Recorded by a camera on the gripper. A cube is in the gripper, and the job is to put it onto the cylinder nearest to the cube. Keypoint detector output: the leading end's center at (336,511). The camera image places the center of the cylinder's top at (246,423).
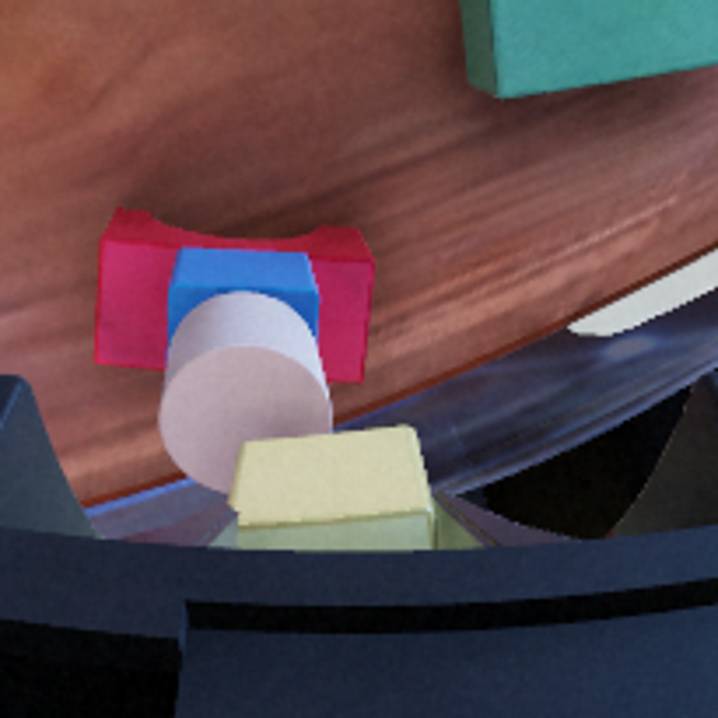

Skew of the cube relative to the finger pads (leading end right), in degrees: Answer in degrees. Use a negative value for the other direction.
0
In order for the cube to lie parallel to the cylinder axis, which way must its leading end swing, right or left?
left
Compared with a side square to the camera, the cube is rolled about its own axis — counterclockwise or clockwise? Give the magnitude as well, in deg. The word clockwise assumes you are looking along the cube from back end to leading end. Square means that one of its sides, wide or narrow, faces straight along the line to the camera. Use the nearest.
counterclockwise, 7°
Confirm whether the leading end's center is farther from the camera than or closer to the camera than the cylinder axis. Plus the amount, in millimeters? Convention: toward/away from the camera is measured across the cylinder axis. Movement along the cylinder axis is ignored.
farther, 16 mm
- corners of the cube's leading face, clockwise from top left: (235,439), (414,421), (433,574), (263,591)
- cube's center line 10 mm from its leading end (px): (336,542)
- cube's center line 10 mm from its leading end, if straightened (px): (343,541)
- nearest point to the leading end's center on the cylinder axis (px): (246,438)
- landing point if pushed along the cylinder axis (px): (333,495)
